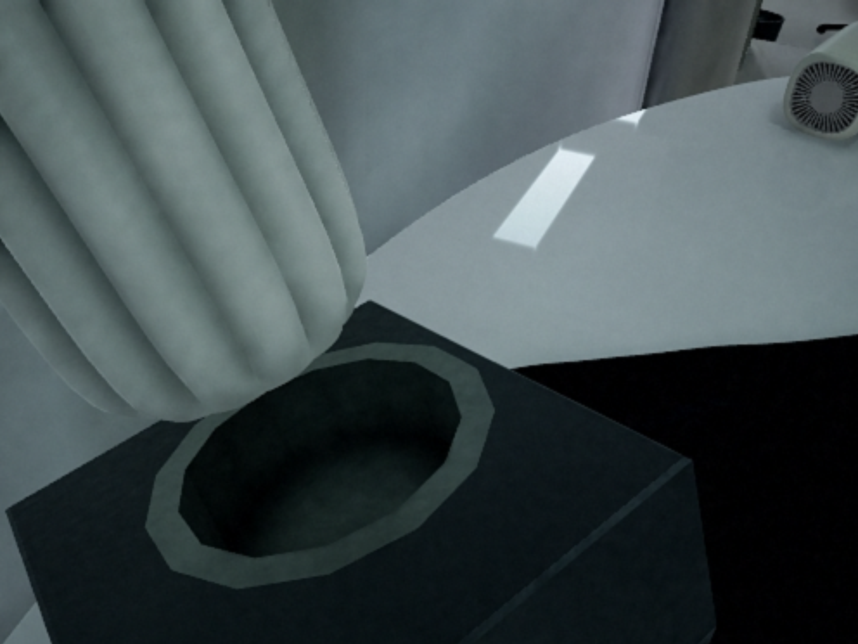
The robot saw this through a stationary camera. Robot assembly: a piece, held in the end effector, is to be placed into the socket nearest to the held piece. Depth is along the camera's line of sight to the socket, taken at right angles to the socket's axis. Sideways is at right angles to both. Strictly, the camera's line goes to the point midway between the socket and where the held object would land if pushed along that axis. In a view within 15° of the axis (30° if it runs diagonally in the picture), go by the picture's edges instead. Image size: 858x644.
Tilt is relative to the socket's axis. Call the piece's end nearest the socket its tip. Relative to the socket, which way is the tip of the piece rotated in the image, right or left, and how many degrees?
Right, 4.3 degrees

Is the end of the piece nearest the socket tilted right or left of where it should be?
right

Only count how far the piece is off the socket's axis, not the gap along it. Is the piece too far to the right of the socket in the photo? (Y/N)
N

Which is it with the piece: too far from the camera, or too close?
Too close to the camera, 1.4 mm.

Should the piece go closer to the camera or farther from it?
Farther

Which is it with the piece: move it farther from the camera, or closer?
Move it farther from the camera, 1.4 mm.
